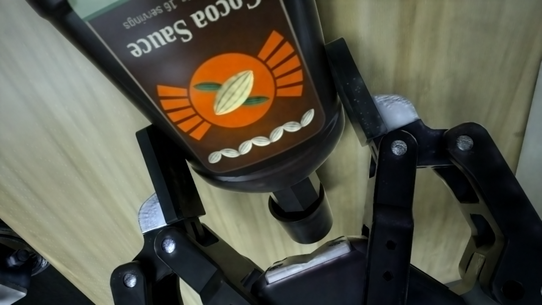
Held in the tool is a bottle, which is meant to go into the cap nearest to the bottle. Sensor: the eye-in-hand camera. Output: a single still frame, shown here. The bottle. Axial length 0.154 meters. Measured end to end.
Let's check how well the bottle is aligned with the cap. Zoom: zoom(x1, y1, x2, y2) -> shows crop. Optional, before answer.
zoom(160, 30, 390, 260)
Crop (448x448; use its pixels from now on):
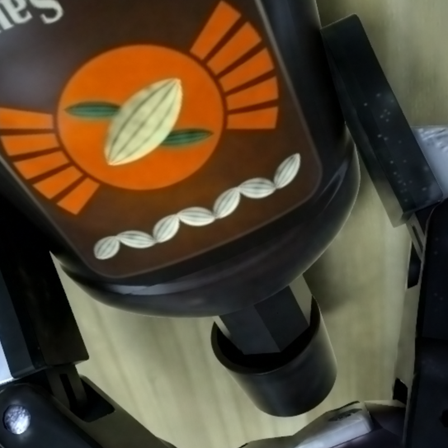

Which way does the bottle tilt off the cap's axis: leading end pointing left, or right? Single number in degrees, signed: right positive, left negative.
1

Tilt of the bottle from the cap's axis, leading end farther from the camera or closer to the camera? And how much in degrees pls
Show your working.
Leading end at (267, 314)
50 mm back along its center line: (194, 187)
If it were straight, that would be at (196, 180)
The difference has a component of 5.6 px closer to the camera
At about 2.66 px/mm, that's 5.6 / 2.66 = 2.1 mm
Its back end leans asin(2.1 / 50) = 2° that way, so its leading end points farther from the camera
=> 2 deg farther
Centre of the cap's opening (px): (263, 324)
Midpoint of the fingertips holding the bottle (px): (145, 89)
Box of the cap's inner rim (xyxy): [217, 285, 312, 367]
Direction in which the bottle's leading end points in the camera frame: [0.37, 0.63, 0.68]
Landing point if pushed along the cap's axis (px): (270, 321)
